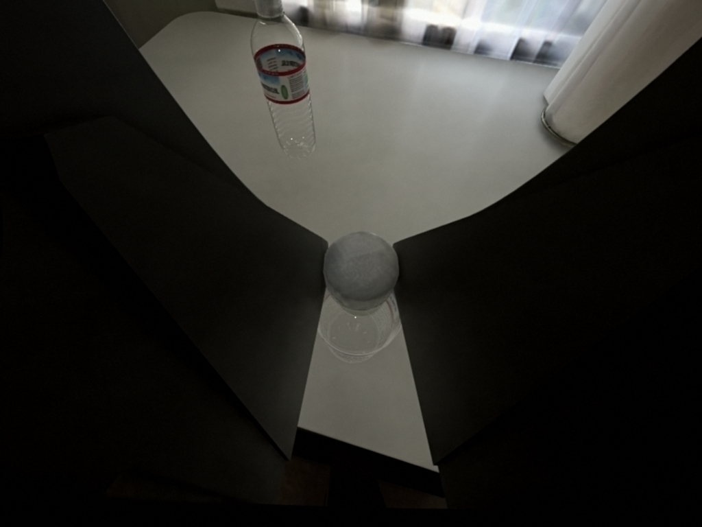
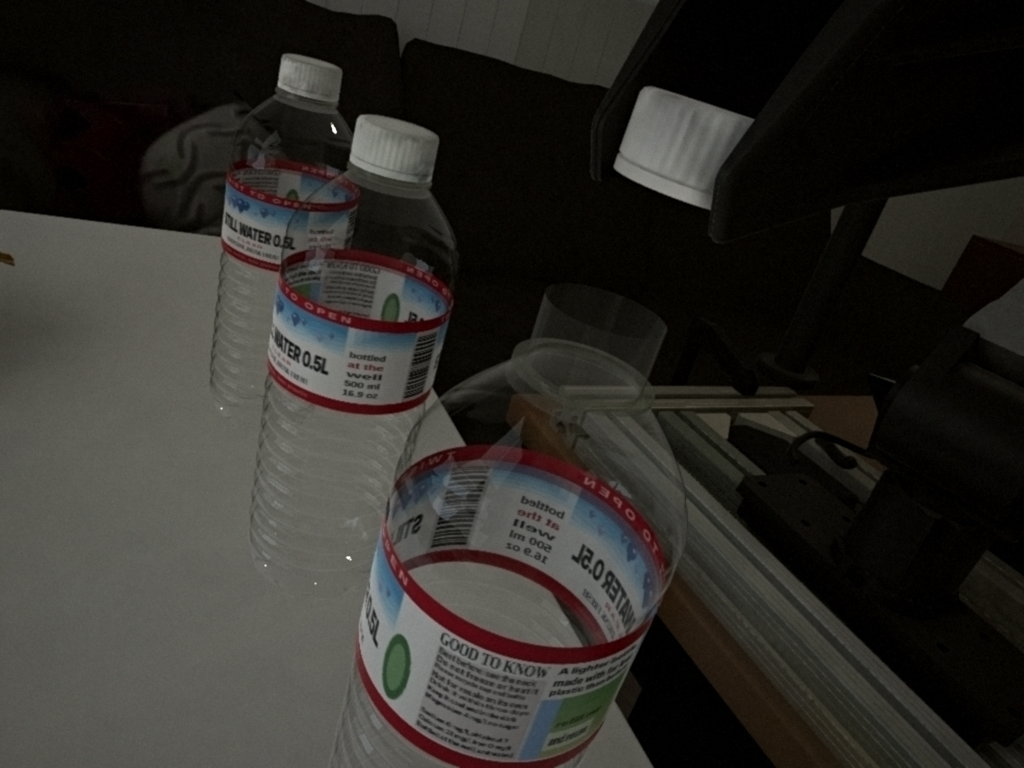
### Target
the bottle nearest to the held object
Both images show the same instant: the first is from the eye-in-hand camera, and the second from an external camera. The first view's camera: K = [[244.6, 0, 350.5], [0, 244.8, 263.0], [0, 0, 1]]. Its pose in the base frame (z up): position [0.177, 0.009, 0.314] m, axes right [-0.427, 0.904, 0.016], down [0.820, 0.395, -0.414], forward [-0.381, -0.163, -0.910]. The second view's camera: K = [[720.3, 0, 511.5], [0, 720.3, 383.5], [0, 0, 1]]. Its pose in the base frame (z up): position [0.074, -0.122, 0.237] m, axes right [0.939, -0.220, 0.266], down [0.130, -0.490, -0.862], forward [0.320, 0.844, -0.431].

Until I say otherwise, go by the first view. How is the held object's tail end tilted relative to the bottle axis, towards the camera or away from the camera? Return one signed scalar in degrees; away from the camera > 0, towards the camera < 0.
-1
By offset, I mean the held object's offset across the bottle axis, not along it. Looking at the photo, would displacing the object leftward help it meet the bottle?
No
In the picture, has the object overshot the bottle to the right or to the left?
It has overshot to the left.
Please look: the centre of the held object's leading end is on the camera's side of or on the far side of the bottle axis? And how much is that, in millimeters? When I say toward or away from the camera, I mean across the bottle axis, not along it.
camera's side, 7.8 mm
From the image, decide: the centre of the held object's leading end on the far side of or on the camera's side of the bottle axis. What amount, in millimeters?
camera's side, 7.8 mm
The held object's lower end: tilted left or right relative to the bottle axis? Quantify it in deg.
0°
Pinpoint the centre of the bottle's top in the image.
(360, 289)
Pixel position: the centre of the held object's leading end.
(359, 277)
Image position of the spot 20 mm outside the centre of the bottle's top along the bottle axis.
(363, 276)
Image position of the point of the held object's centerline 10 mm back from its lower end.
(360, 268)
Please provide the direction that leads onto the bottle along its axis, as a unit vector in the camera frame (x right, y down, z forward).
[-0.02, 0.41, 0.91]
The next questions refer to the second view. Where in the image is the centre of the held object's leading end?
(688, 190)
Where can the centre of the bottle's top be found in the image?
(584, 370)
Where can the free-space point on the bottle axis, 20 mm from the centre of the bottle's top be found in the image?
(617, 278)
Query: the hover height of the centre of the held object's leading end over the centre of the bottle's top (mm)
38.3 mm
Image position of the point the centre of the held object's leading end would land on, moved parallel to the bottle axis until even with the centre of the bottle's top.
(618, 374)
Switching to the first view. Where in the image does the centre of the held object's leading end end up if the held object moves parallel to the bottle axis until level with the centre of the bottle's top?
(356, 302)
